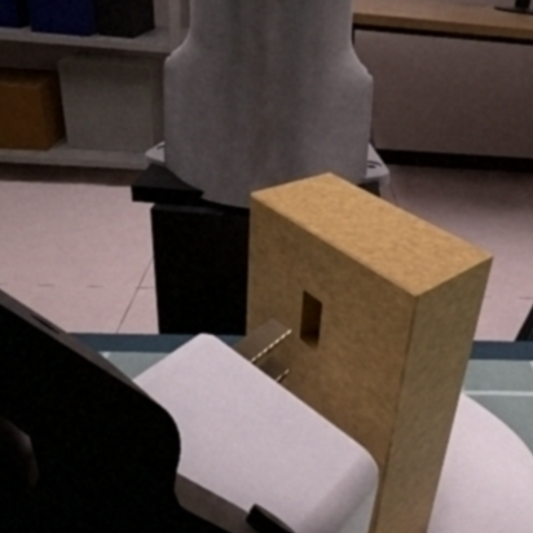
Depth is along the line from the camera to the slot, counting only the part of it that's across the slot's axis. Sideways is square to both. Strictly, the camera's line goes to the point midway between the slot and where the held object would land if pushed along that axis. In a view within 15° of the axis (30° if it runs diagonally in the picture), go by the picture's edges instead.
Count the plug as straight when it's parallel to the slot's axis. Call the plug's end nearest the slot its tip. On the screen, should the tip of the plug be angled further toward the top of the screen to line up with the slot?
No
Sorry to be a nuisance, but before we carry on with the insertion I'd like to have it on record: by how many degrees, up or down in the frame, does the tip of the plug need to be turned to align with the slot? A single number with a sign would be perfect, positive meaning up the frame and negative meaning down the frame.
-11°
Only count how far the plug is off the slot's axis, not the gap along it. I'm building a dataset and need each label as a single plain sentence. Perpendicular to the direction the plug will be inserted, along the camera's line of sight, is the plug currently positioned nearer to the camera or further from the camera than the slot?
It is positioned nearer to the camera.
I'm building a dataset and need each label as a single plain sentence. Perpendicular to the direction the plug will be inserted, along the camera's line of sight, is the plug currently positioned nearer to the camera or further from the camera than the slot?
It is positioned nearer to the camera.
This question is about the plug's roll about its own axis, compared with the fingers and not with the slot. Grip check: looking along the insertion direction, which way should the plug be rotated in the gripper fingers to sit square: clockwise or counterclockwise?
Counterclockwise
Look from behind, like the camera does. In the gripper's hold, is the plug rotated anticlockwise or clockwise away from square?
It's rotated clockwise by 7 degrees.
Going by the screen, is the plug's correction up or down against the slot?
The correction is up on the screen.
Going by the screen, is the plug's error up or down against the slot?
The error is down on the screen.
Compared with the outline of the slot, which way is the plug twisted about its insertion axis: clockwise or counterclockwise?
It's twisted clockwise.
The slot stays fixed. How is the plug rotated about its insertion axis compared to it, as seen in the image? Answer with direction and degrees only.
clockwise 6 degrees
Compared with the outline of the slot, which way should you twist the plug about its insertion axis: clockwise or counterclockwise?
Twist it counterclockwise.
